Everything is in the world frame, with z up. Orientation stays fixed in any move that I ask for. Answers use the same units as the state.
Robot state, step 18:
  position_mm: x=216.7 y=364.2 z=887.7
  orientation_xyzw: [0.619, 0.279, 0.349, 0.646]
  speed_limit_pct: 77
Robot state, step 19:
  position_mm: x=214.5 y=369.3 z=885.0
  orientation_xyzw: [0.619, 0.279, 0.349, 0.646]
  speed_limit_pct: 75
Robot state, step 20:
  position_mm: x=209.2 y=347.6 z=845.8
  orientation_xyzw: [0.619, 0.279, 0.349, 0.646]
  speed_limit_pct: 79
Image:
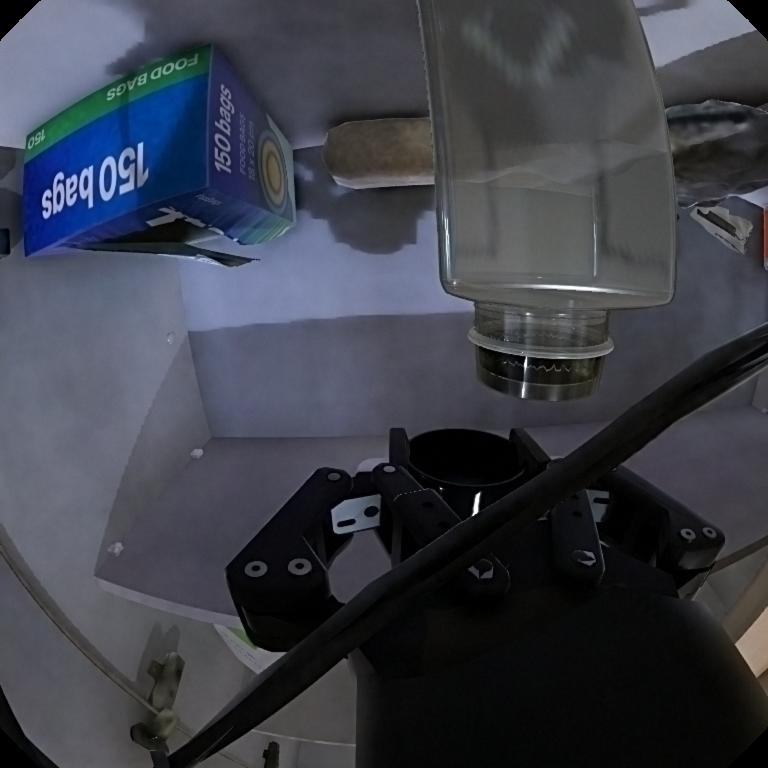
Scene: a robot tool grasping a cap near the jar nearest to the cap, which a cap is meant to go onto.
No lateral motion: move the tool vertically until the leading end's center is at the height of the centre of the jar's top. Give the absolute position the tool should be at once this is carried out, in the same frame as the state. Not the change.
x=209.2 y=347.6 z=811.3
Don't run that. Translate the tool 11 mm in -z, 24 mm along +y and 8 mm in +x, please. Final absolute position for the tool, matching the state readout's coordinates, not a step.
x=217.2 y=371.6 z=834.8
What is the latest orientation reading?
[0.619, 0.279, 0.349, 0.646]
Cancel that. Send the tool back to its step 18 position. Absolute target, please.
x=216.7 y=364.2 z=887.7
